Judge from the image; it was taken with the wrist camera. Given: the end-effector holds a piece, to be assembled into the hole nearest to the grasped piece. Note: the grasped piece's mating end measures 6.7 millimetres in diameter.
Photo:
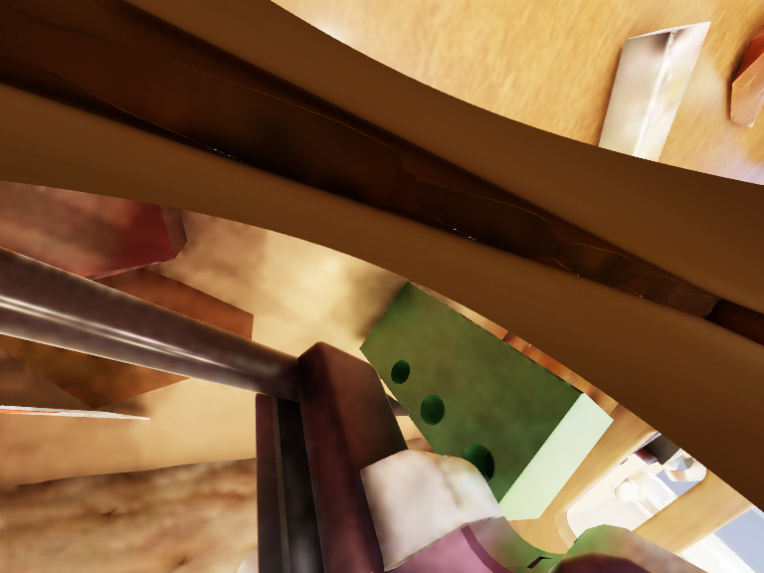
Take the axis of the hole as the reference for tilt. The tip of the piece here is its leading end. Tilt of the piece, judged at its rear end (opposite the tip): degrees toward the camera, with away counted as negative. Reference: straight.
7°
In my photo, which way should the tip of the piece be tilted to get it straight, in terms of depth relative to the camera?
Toward the camera
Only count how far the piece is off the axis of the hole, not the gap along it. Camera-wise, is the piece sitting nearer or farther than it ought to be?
farther
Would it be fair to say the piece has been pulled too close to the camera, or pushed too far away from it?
pushed
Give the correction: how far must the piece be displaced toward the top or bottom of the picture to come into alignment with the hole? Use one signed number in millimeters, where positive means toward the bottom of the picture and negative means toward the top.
-3.3 mm
